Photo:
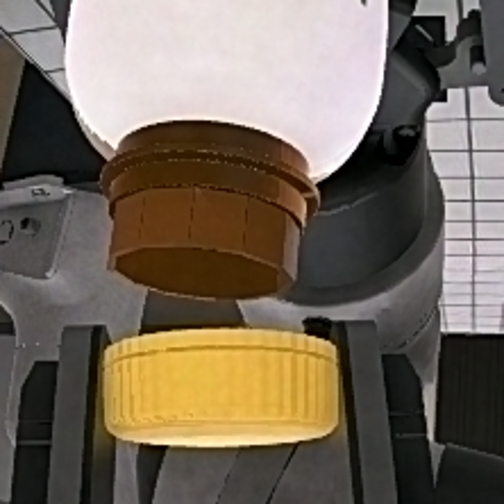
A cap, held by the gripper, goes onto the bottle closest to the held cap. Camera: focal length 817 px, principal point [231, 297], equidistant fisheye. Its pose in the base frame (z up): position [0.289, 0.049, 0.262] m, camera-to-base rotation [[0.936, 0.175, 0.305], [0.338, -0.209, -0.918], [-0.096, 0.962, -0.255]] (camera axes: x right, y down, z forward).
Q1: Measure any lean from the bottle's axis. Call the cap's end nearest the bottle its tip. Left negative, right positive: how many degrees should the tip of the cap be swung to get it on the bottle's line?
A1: 6°

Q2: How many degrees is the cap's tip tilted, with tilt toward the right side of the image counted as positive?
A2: -6°

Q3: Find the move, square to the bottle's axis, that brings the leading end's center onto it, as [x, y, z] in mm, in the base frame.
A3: [-3.7, -5.3, 0.0]

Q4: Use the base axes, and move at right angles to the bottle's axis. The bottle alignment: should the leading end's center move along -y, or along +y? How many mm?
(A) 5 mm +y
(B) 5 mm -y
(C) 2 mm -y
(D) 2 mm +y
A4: B

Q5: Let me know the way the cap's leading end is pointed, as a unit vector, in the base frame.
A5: [-0.10, -0.05, -0.99]

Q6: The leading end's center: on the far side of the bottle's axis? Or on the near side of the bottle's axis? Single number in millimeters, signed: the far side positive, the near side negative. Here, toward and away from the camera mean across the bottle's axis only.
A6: -4

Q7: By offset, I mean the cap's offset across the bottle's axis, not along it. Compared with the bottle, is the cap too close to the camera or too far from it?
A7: Too close

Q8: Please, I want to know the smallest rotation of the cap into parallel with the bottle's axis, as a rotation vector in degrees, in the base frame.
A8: [3, -6, 0]

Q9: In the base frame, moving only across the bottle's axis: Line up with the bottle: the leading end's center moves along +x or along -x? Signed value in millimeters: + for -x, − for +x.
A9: 4
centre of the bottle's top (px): [199, 275]
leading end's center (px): [220, 354]
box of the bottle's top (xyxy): [106, 244, 294, 300]
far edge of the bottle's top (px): [198, 299]
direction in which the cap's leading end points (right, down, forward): [-0.02, -0.96, 0.27]
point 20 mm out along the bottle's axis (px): [187, 386]
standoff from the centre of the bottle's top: 15 mm
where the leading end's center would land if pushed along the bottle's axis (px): [229, 272]
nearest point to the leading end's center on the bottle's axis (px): [190, 356]
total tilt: 6 degrees
